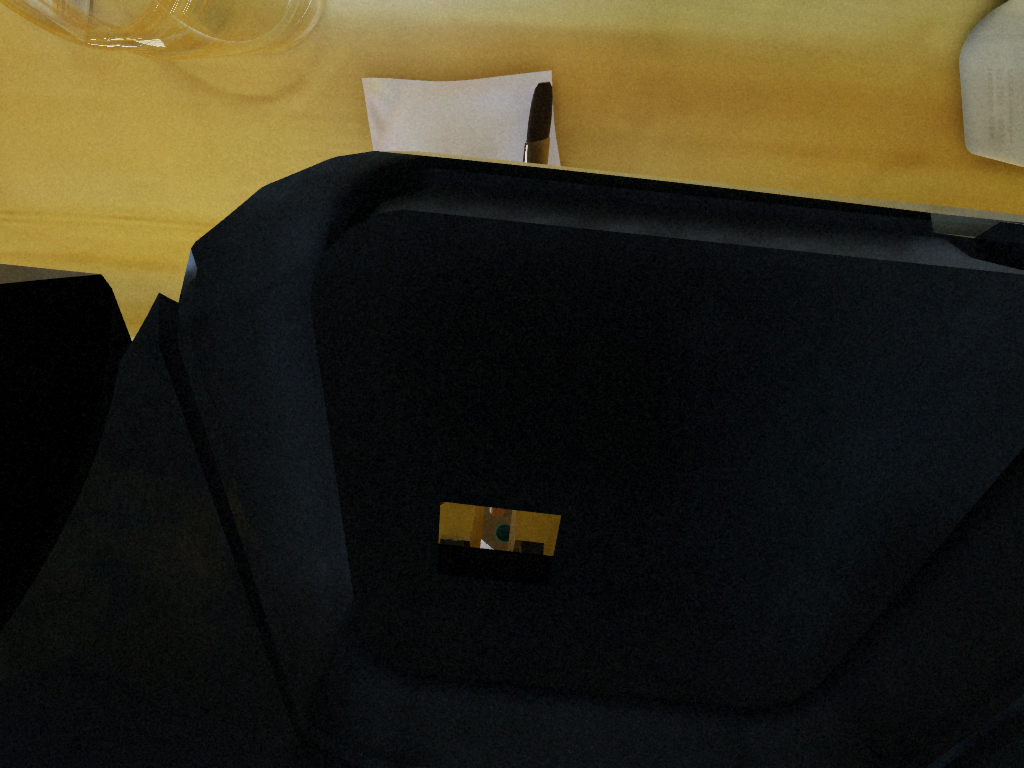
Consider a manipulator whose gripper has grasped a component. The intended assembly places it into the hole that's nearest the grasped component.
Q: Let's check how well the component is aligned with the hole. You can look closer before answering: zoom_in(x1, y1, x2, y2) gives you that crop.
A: zoom_in(440, 480, 540, 580)
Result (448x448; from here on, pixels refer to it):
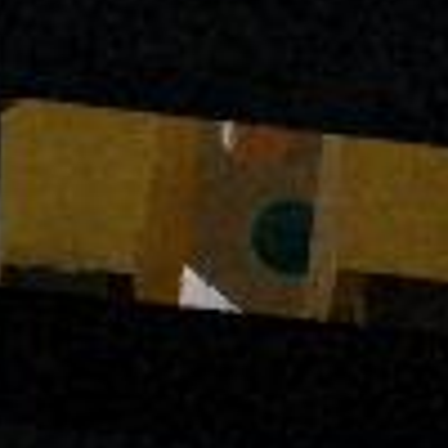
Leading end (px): [255, 137]
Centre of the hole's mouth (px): [292, 237]
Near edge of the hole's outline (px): [287, 275]
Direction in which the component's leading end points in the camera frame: [-0.08, 0.68, 0.73]
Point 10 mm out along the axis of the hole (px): [299, 182]
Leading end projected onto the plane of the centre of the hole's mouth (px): [246, 214]

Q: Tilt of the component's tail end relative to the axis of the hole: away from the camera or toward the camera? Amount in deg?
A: Toward, 6.5 deg

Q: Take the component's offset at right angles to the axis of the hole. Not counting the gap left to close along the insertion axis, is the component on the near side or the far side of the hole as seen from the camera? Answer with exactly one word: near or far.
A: far

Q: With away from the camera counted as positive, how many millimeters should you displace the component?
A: -1.8 mm
